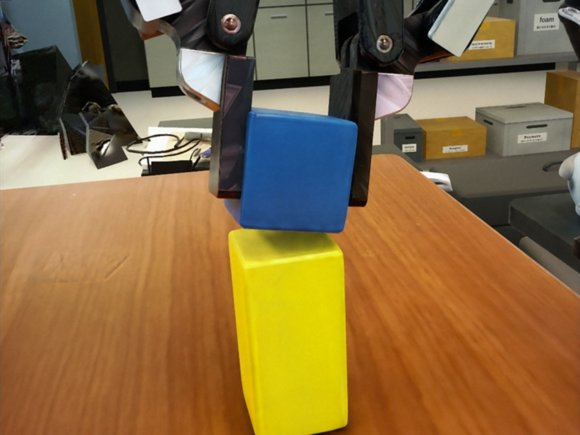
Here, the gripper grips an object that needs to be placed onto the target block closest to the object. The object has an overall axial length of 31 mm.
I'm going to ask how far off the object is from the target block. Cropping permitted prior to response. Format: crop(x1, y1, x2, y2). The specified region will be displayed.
crop(170, 70, 400, 300)
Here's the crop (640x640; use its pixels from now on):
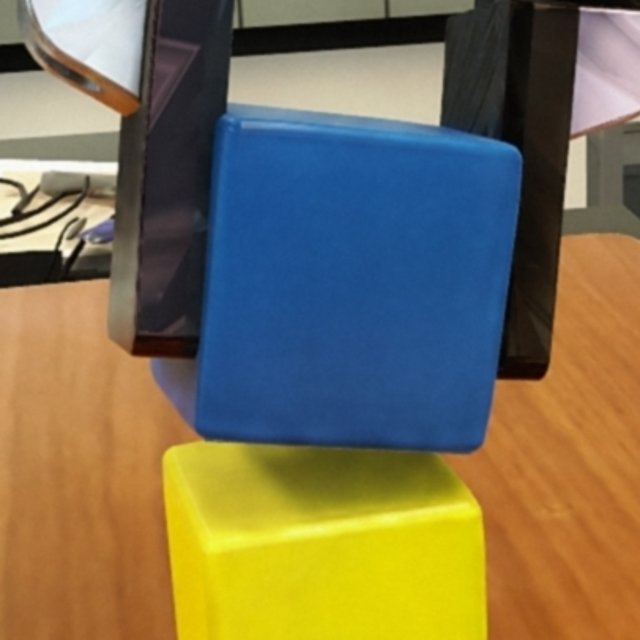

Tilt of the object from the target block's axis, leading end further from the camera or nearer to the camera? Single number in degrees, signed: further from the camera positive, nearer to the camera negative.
-8

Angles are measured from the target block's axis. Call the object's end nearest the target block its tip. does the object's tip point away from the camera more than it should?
no

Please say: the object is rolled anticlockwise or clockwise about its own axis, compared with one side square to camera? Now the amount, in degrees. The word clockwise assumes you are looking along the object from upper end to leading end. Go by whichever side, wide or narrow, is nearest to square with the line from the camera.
Anticlockwise, 15 degrees

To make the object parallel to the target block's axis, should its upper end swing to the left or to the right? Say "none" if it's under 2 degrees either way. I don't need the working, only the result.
Left

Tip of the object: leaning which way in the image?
Left

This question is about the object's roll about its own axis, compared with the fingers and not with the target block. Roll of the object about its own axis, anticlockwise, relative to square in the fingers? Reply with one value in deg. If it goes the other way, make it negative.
2

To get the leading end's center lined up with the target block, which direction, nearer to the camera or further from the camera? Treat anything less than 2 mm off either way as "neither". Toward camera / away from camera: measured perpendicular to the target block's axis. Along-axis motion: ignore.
neither

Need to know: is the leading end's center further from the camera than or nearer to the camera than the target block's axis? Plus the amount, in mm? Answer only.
Nearer, 0.5 mm
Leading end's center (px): (309, 416)
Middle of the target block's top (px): (313, 470)
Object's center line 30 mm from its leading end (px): (341, 128)
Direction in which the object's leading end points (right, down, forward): [-0.11, 0.97, 0.20]
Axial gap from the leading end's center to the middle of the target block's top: 6.2 mm
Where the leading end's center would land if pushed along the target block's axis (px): (312, 471)
